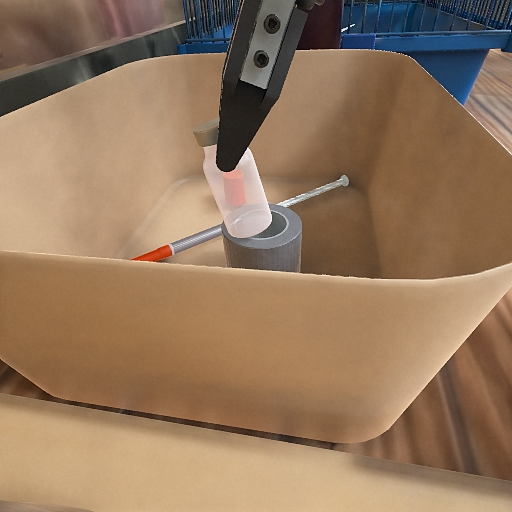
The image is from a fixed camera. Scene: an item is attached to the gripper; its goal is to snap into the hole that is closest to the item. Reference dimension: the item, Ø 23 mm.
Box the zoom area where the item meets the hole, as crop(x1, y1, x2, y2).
crop(120, 120, 340, 340)
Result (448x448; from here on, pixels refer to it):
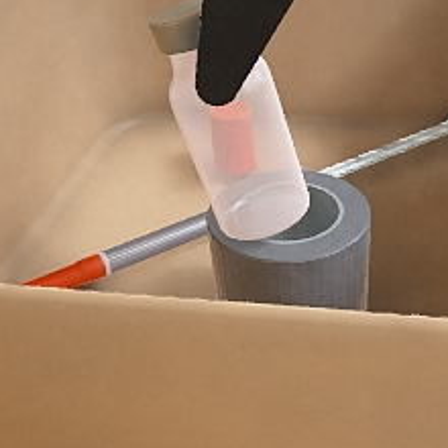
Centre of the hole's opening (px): (288, 210)
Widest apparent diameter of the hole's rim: 102 px
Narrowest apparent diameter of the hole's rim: 57 px
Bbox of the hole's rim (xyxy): [237, 184, 339, 240]
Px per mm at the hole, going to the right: 3.9
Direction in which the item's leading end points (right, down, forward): [0.29, 0.79, 0.53]
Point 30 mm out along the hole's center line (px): (282, 100)
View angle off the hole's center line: 56°
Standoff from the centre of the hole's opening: 2.8 mm
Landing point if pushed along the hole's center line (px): (266, 225)
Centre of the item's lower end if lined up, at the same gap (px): (287, 201)
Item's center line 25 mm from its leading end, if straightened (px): (259, 123)
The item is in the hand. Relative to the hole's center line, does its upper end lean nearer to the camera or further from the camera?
Further
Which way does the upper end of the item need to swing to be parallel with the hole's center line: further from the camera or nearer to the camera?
Nearer
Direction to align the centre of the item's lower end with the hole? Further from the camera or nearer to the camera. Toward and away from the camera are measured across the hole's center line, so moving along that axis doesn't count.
Further
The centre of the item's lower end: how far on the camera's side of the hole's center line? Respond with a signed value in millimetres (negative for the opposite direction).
6.1
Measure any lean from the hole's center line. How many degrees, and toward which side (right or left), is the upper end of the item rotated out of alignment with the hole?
14° to the left
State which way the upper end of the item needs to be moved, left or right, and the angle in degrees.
Right, 14 degrees
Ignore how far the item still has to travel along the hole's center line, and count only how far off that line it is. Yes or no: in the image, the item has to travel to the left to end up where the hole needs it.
No
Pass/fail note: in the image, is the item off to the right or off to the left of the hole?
Off to the left
